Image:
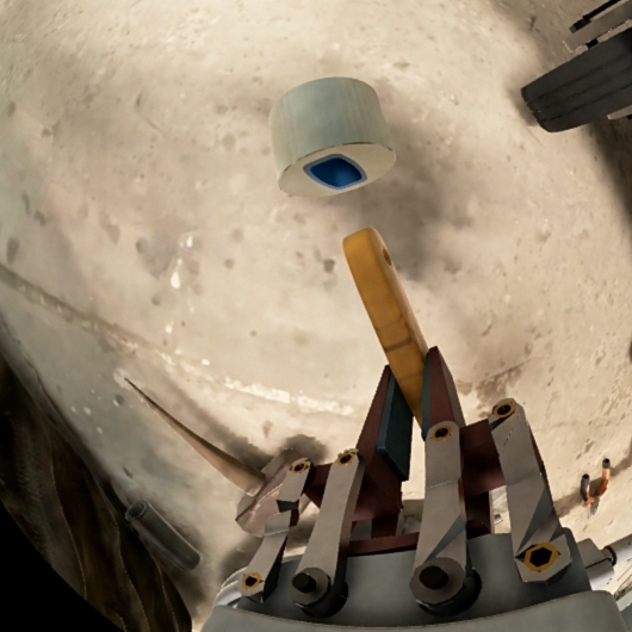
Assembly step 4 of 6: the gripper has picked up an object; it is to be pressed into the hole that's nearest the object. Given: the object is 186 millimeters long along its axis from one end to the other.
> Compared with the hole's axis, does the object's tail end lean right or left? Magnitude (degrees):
right, 6 deg

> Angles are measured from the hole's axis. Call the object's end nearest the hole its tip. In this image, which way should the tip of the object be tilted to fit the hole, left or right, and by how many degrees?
Right, 6 degrees

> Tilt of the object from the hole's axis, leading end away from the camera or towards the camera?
away

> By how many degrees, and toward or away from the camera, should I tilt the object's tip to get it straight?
8 degrees, toward the camera.

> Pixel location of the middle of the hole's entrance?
[337, 173]

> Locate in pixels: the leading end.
[359, 233]

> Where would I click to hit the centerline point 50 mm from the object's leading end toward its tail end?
[397, 326]

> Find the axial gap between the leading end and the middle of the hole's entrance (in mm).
33.7 mm

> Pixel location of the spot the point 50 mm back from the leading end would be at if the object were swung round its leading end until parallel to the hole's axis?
[386, 329]

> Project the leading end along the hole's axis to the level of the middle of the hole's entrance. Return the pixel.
[344, 173]
